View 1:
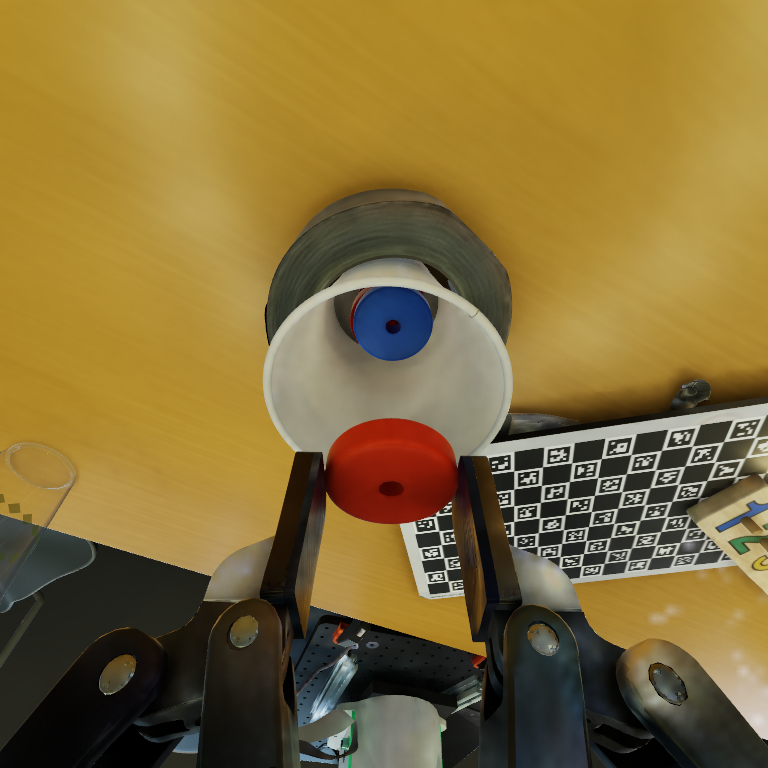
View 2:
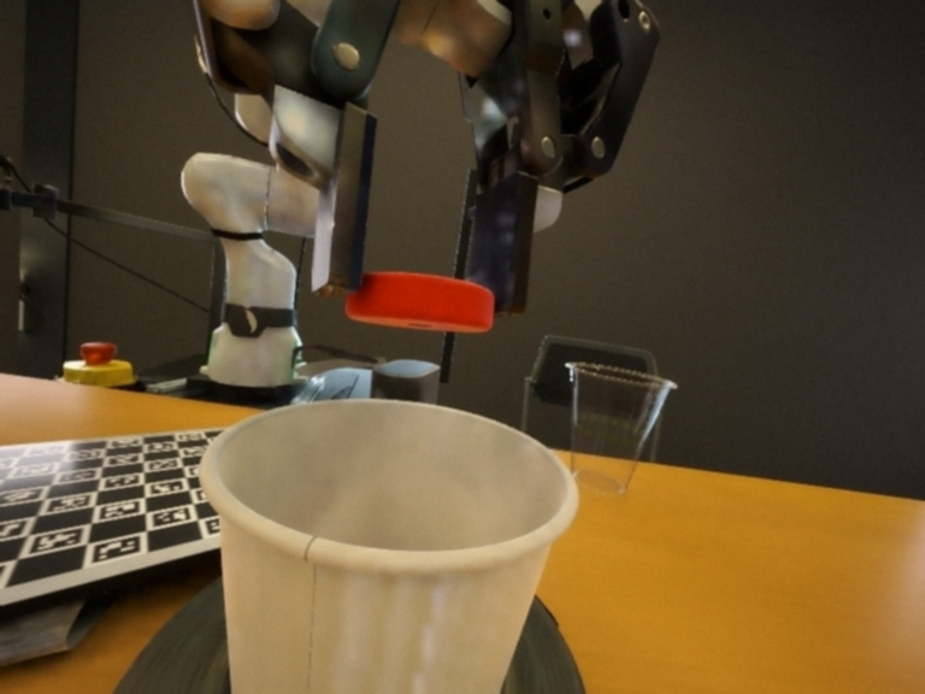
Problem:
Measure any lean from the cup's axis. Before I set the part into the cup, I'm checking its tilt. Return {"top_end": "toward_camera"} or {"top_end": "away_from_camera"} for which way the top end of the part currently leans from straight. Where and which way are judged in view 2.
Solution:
{"top_end": "away_from_camera"}

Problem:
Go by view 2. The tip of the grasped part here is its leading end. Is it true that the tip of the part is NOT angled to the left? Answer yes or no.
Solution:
yes

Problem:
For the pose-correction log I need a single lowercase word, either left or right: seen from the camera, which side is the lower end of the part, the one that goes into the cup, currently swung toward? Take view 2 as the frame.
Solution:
right

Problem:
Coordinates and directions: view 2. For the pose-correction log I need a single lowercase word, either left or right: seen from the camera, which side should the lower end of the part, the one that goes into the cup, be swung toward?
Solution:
left

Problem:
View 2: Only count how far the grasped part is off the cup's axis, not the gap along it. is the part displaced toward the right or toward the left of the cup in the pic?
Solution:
toward the left

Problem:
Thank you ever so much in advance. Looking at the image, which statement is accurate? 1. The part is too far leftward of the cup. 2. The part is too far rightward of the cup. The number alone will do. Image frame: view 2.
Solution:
1

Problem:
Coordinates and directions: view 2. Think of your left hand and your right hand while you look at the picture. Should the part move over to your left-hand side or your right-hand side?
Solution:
It should move over to the right-hand side.
